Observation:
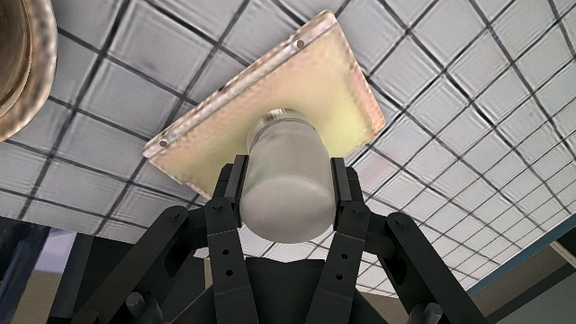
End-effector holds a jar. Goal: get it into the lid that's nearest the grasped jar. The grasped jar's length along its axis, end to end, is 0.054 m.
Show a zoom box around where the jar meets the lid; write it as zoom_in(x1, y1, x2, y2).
zoom_in(200, 50, 390, 240)
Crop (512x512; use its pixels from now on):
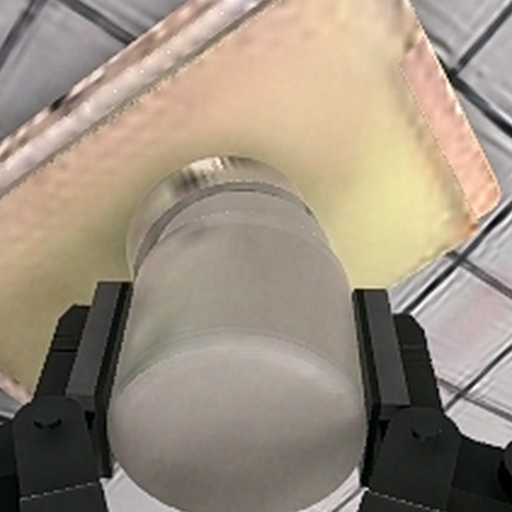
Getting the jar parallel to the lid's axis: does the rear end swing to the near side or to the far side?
Far side
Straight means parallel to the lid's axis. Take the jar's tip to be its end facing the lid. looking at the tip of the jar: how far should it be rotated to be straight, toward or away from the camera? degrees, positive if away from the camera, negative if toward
-6°
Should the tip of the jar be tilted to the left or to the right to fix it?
The tip should be tilted to the left.
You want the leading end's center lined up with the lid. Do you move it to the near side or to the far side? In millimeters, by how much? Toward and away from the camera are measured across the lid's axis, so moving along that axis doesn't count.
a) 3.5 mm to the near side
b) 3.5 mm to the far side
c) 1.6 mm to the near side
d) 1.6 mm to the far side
b
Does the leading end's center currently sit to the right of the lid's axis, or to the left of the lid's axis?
Right
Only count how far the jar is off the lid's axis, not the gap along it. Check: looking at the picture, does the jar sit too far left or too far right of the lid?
Too far right
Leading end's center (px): (243, 270)
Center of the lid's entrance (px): (230, 267)
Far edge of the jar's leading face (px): (270, 336)
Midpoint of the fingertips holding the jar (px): (240, 331)
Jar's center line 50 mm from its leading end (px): (236, 428)
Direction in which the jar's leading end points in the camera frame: [0.03, -0.61, 0.79]
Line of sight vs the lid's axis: 38°
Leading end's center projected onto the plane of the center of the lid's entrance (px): (235, 252)
